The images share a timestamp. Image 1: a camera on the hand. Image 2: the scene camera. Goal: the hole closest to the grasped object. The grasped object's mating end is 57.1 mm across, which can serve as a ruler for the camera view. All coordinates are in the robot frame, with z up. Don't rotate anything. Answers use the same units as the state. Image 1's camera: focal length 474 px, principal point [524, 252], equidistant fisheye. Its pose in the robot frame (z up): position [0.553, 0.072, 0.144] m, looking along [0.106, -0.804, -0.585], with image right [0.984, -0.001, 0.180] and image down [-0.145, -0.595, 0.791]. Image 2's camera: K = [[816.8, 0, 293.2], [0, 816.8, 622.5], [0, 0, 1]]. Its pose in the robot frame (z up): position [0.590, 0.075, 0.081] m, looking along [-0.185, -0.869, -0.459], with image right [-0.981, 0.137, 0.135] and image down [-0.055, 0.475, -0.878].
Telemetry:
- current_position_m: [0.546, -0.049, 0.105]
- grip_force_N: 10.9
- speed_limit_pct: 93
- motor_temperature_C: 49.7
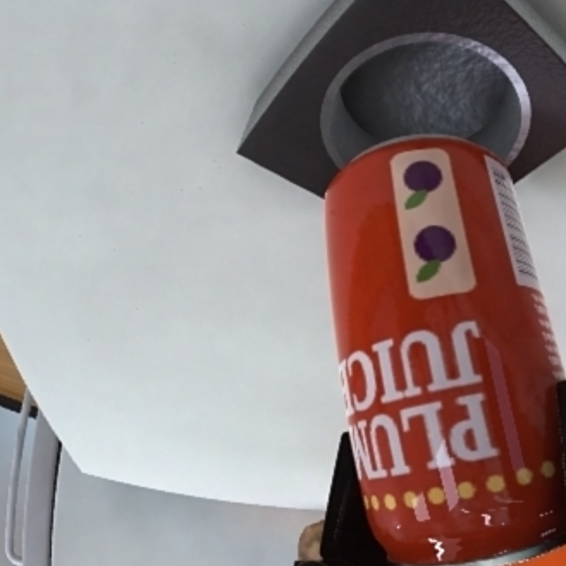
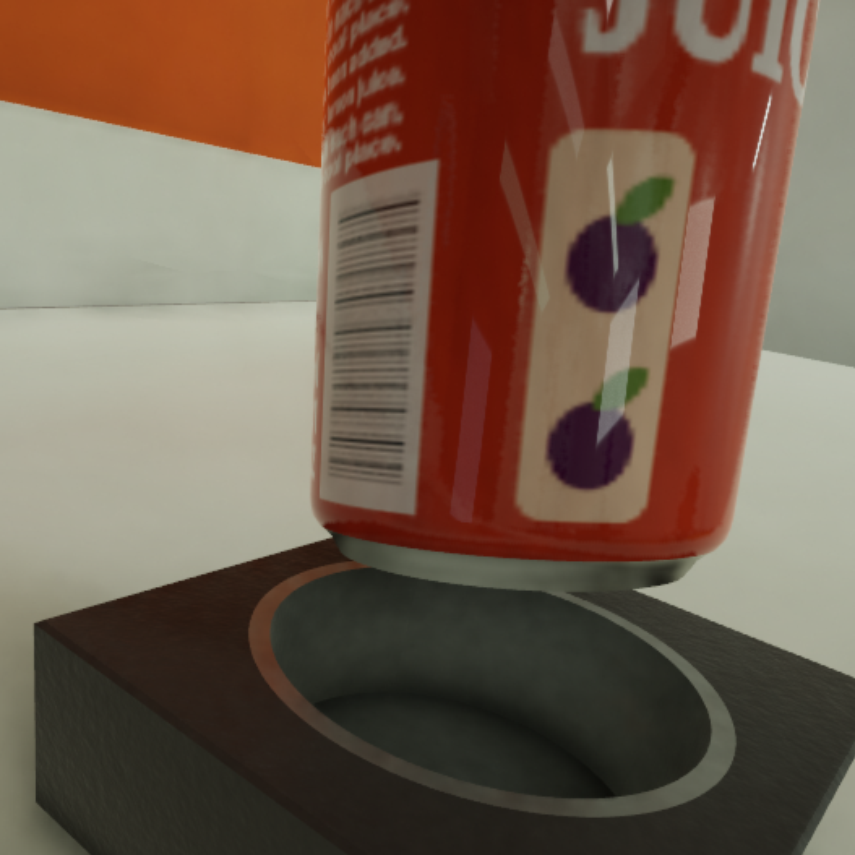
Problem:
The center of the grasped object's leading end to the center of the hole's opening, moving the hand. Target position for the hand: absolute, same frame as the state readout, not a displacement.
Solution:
[0.552, -0.036, 0.096]
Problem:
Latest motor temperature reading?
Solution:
49.7 C
